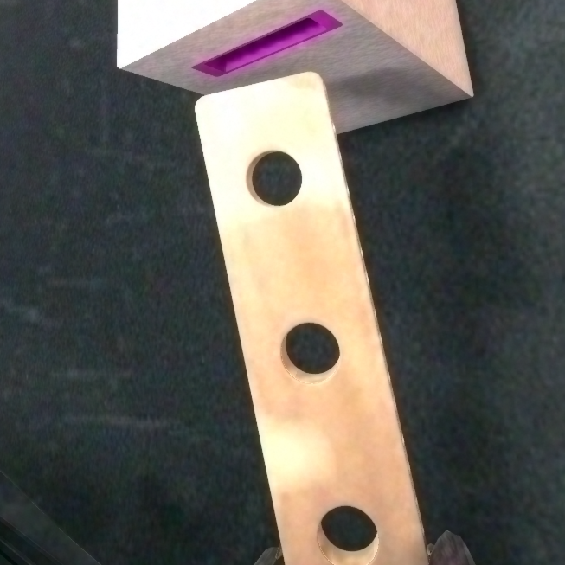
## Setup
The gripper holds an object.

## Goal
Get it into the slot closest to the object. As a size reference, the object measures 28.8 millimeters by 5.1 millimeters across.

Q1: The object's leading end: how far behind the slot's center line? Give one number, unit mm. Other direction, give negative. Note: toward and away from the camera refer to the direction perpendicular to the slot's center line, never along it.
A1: 0.2

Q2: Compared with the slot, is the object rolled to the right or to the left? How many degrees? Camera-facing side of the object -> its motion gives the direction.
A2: Right, 26°

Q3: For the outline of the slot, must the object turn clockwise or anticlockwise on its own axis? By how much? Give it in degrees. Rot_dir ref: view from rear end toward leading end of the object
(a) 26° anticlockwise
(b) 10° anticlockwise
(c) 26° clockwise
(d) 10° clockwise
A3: a

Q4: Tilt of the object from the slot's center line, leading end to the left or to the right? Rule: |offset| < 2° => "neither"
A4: Left

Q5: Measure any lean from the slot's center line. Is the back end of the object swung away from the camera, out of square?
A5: Yes

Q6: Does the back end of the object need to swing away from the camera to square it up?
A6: No

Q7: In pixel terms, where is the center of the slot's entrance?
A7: (262, 47)

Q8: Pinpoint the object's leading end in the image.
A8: (257, 85)

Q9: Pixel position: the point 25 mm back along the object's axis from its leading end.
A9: (280, 196)

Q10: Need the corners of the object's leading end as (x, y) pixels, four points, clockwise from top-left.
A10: (193, 97), (317, 67), (320, 72), (201, 101)

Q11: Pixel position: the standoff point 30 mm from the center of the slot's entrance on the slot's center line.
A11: (272, 178)

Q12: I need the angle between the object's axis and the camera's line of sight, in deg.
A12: 77°

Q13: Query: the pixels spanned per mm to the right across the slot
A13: 4.5

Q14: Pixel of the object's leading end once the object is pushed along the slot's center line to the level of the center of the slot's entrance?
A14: (255, 48)

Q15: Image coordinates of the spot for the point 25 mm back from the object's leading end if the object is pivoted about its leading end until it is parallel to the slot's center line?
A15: (265, 197)
